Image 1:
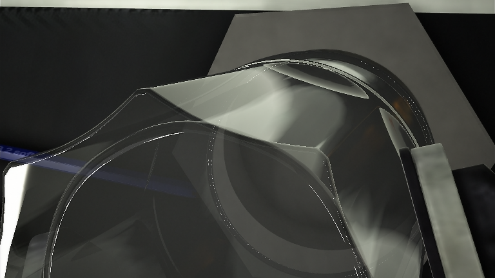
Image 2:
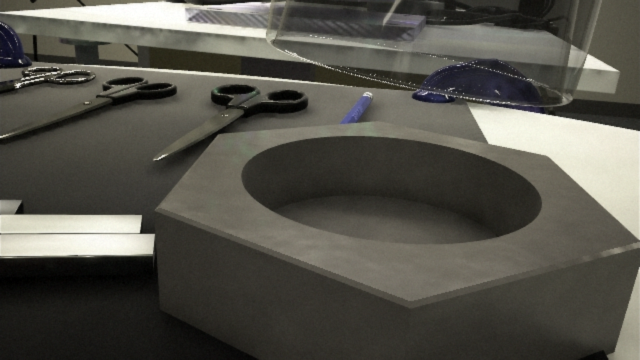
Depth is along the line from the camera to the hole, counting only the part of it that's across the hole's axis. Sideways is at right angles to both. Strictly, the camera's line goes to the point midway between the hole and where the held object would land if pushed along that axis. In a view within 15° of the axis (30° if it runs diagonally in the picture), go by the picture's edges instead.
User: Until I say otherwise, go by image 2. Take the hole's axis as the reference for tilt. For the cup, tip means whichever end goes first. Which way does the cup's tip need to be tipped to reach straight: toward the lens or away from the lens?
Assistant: Away from the lens, by 1.7°.
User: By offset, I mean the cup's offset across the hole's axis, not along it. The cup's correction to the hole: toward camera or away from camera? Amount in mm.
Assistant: Away from camera, 1.3 mm.
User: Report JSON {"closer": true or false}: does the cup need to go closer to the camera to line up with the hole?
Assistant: {"closer": false}
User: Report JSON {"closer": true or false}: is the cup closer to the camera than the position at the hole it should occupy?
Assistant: {"closer": true}
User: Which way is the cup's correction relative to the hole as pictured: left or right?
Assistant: Left
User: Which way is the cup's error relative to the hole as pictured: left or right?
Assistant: Right
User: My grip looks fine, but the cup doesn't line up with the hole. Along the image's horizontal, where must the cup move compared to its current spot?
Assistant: To the left of it.
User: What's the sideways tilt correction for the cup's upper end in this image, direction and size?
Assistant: Left, 6.7°
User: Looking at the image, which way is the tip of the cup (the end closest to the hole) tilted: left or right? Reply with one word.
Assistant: left
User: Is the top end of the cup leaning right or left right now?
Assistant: Right
